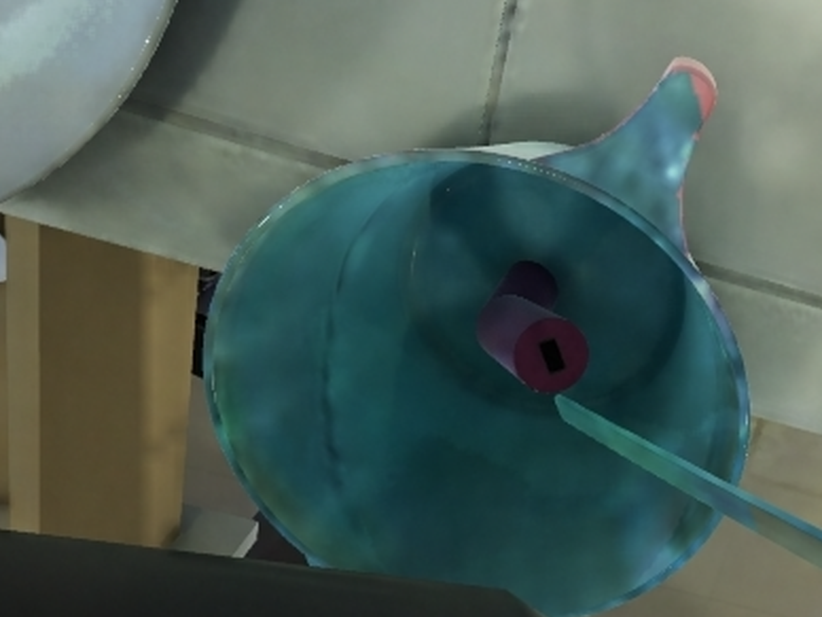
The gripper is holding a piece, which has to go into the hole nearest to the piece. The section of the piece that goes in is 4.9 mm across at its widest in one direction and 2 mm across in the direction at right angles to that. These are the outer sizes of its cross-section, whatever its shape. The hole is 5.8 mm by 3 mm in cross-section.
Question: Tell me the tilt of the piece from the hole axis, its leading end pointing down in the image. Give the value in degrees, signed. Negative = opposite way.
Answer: +1
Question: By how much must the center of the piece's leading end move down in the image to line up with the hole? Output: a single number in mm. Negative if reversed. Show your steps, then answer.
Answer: Leading end at [560, 406], hole at [552, 356]
Gap along the axis ≈ 7.8 mm
Pushed straight in, it lands at [549, 397]
Its miss has a component of 41.0 px down in the image
Scale that way ≈ 5.41 px/mm
Offset = 41.0 / 5.41 = 7.6 mm
Answer: -7.6
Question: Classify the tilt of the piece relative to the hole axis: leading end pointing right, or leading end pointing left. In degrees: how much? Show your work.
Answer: Leading end at [560, 406]
50 mm back along its center line: [700, 478]
If it were straight, that would be at [664, 490]
The difference has a component of 37.8 px right
At about 7.21 px/mm, that's 37.8 / 7.21 = 5.2 mm
Its rear end leans asin(5.2 / 50) = 6° that way, so its leading end points left
Answer: Left, 6°
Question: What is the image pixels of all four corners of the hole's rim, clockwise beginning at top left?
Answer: [539, 344], [554, 338], [565, 367], [550, 373]
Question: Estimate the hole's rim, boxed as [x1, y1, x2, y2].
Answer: [539, 338, 565, 373]
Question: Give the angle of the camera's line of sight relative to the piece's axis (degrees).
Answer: 24°
